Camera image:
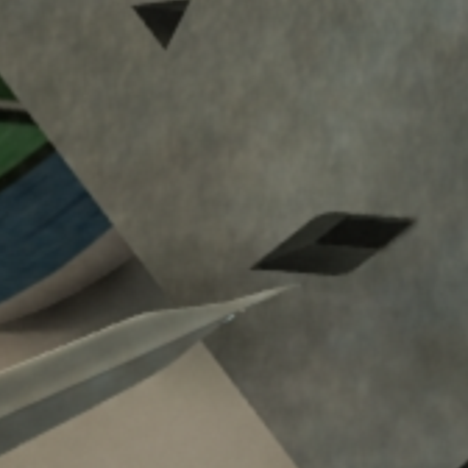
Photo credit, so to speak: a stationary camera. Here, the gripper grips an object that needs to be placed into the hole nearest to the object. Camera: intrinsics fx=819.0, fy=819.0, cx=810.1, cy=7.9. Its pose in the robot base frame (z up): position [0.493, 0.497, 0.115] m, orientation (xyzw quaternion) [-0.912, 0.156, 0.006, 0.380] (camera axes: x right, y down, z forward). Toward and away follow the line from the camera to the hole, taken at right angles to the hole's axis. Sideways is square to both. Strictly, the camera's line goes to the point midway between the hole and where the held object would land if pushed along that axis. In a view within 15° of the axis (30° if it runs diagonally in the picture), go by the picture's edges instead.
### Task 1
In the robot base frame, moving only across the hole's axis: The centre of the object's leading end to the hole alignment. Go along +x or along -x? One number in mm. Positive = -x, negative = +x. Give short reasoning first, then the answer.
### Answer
Move toward the bottom of the picture ≈ -1.2 mm, along [0.11, -0.75, -0.66]
Move to the far side ≈ -7.1 mm, along [-0.99, -0.08, -0.07]
x: -1.2 × 0.11 + -7.1 × -0.99 = 6.9 mm
=> -6.9
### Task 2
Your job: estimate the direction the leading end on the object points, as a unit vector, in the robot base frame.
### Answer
[0.01, 0.66, -0.75]
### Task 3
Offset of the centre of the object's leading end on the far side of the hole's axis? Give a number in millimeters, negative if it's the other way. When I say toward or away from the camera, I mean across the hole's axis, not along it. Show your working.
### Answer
Leading end at (220, 309), hole at (334, 243)
Gap along the axis ≈ 5.8 mm
Pushed straight in, it lands at (261, 290)
Its miss has a component of 85.3 px to the far side
Scale that way ≈ 12.08 px/mm
Offset = 85.3 / 12.08 = 7.1 mm
=> 7.1
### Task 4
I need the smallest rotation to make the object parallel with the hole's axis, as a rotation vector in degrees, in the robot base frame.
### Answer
[0, 1, 0]
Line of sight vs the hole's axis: 27°
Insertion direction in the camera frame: [-0.09, 0.08, 0.99]
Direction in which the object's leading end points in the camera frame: [-0.07, 0.08, 0.99]
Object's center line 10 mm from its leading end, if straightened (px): (128, 350)
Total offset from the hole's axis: 7.2 mm
